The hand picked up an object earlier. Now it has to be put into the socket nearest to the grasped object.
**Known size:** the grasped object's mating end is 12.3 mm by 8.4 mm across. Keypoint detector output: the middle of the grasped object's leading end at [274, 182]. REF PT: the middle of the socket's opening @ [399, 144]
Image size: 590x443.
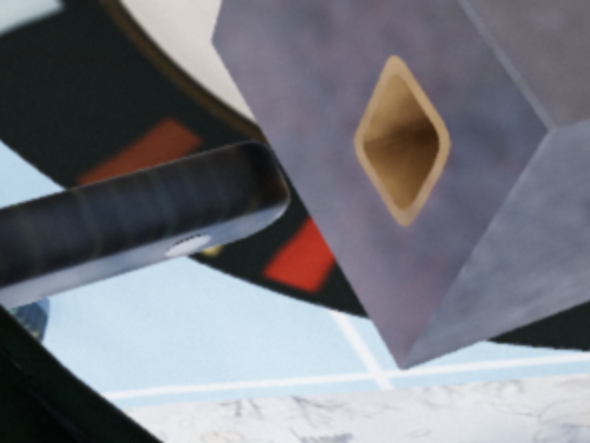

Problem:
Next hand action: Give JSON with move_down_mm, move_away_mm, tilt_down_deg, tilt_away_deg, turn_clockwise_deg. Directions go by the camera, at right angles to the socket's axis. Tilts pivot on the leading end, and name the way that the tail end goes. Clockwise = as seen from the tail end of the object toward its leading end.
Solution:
{"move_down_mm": 0.1, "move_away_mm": -13.4, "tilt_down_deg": 1, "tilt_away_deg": 3, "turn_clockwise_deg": -13}
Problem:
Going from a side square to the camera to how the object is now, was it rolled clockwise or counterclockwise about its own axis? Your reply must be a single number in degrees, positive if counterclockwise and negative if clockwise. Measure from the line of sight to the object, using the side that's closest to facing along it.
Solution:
16
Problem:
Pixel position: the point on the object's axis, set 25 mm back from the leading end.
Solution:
[74, 239]
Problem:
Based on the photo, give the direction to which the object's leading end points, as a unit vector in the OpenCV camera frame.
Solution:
[0.88, -0.24, 0.41]
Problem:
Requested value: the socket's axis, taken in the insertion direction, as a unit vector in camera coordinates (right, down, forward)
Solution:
[0.89, -0.27, 0.36]
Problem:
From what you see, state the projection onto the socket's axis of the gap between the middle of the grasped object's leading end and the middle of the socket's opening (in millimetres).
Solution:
9 mm
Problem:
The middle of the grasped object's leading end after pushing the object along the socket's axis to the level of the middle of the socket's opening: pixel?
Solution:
[344, 160]
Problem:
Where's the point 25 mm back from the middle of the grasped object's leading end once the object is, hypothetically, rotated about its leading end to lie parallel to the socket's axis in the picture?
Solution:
[71, 244]
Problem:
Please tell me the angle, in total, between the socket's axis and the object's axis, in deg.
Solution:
4°
